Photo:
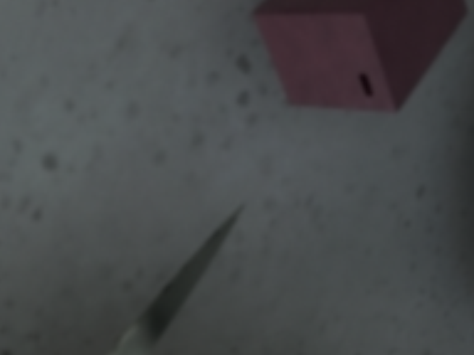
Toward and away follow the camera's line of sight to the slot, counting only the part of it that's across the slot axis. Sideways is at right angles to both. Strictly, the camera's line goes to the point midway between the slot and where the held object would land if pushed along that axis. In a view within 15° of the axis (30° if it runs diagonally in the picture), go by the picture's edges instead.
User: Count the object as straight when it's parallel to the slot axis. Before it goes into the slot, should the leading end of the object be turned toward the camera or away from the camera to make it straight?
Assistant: toward
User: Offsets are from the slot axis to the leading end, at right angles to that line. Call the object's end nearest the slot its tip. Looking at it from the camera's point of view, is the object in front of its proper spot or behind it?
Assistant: behind
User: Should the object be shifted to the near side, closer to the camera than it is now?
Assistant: Yes
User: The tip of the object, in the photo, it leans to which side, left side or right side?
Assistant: left
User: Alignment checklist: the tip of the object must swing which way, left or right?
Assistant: right
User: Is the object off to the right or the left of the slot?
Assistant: It's off to the left.
